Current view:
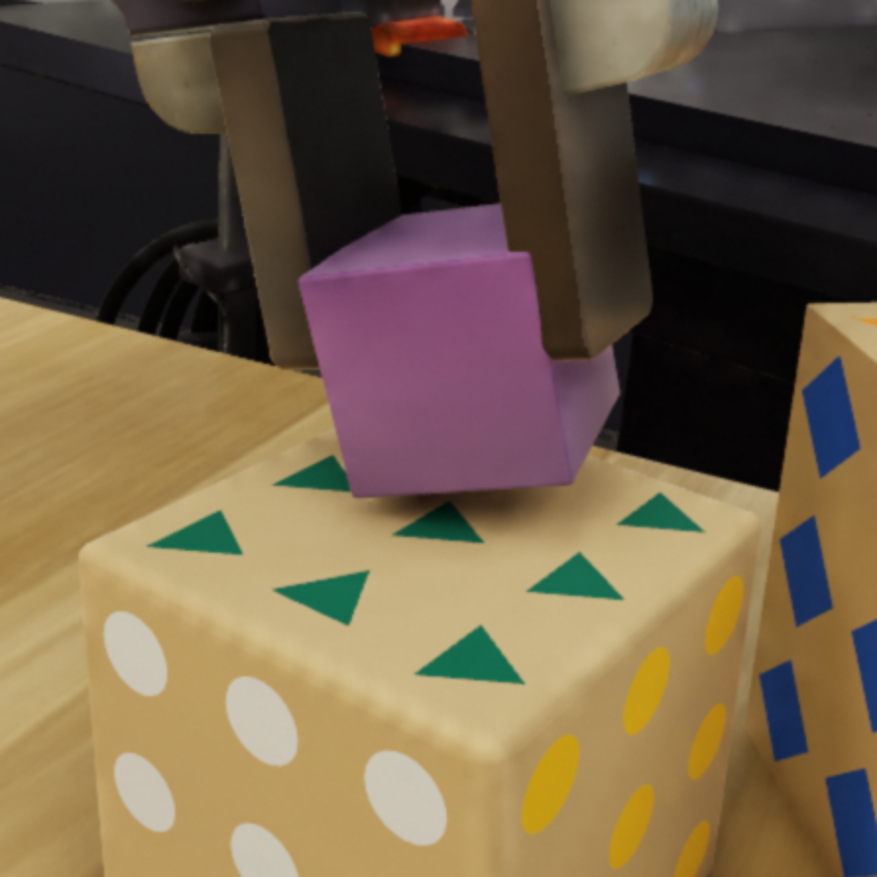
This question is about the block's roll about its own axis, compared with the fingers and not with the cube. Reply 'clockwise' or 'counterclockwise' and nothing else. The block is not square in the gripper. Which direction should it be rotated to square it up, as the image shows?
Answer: clockwise
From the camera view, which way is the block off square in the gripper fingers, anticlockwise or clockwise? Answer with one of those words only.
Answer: anticlockwise
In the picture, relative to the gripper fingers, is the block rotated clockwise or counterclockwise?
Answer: It's rotated counterclockwise.
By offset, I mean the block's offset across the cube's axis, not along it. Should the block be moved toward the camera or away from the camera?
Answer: toward the camera
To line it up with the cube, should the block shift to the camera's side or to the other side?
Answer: the camera's side
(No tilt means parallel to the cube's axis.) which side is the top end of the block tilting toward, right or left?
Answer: left
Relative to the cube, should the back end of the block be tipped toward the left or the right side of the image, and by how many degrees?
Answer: Toward the right side, 14 degrees
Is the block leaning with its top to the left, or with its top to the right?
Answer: Top to the left
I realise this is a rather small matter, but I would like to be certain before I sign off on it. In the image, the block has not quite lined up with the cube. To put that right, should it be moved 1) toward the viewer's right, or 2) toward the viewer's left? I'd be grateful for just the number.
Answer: 2
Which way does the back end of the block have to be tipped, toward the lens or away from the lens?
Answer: Toward the lens
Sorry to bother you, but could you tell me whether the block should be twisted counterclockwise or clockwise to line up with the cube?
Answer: Clockwise
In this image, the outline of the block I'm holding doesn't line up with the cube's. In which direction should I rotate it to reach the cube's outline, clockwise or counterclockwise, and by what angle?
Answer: Clockwise, 20°.
